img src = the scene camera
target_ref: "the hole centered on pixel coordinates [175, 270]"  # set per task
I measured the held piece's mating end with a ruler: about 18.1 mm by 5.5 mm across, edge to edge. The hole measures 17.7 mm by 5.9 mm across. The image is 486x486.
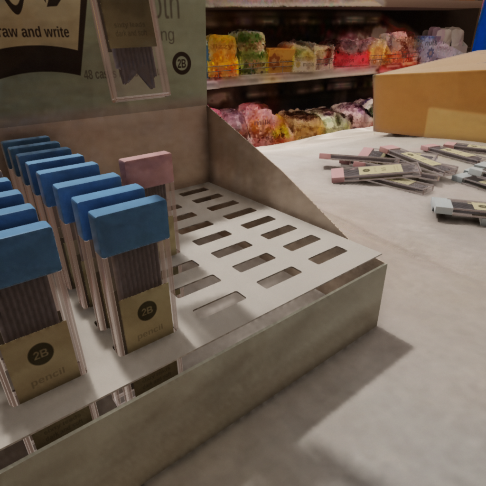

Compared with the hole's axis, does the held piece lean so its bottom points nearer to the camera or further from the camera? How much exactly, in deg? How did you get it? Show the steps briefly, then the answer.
If it were straight, the held piece would be seen about 84° from end-on
It's seen about 94° from end-on
Its tail end leans 94 - 84 = 10° further from the camera, so its bottom points nearer to the camera
Answer: 10° nearer

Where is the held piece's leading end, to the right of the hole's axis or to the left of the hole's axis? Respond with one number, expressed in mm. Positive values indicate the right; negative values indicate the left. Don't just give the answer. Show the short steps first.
Bottom at (142, 99), hole at (175, 270)
Gap along the axis ≈ 59.4 mm
Pushed straight in, it lands at (161, 263)
Its miss has a component of 13.8 px to the left
Scale that way ≈ 2.71 px/mm
Offset = 13.8 / 2.71 = 5.1 mm
Answer: -5.1

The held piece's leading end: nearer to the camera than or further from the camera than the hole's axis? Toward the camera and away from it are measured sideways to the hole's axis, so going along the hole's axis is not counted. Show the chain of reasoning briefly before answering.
Bottom at (142, 99), hole at (175, 270)
Gap along the axis ≈ 59.4 mm
Pushed straight in, it lands at (161, 263)
Its miss has a component of 7.8 px further from the camera
Scale that way ≈ 1.3 px/mm
Offset = 7.8 / 1.3 = 6.0 mm
Answer: further

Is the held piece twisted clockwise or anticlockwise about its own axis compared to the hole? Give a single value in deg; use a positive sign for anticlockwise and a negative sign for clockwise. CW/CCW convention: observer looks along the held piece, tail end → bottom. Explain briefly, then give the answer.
Across its bottom, its midline runs from (113, 102) to (169, 96)
Matched to the hole, that would run from (114, 101) to (167, 96)
So it's rolled about 10° clockwise
Answer: -10

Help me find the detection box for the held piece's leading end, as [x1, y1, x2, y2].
[111, 95, 172, 103]

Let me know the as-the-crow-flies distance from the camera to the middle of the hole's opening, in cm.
14.9 cm

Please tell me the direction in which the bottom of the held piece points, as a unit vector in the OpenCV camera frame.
[0.14, 0.95, 0.30]

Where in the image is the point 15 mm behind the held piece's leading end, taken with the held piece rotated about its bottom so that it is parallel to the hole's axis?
(135, 45)

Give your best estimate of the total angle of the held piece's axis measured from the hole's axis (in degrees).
12
